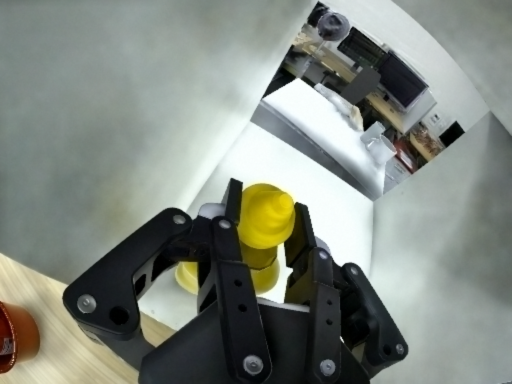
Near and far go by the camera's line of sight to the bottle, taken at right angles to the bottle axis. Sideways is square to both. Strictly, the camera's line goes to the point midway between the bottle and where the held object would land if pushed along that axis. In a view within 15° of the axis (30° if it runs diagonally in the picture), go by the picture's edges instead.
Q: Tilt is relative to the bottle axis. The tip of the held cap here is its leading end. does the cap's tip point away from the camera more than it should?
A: yes
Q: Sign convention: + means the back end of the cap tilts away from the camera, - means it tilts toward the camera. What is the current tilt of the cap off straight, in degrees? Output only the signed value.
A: -9
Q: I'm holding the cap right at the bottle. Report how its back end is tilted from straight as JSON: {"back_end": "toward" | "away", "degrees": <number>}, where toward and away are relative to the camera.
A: {"back_end": "toward", "degrees": 9}
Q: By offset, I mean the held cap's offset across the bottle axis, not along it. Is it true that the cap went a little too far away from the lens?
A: Yes
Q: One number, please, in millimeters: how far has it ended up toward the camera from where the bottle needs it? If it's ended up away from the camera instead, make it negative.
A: -8.9 mm
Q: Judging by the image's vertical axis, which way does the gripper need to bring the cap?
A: Down
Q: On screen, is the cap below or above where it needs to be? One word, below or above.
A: above
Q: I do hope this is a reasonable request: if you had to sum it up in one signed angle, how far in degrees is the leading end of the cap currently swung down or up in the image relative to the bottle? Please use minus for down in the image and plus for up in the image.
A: +5°
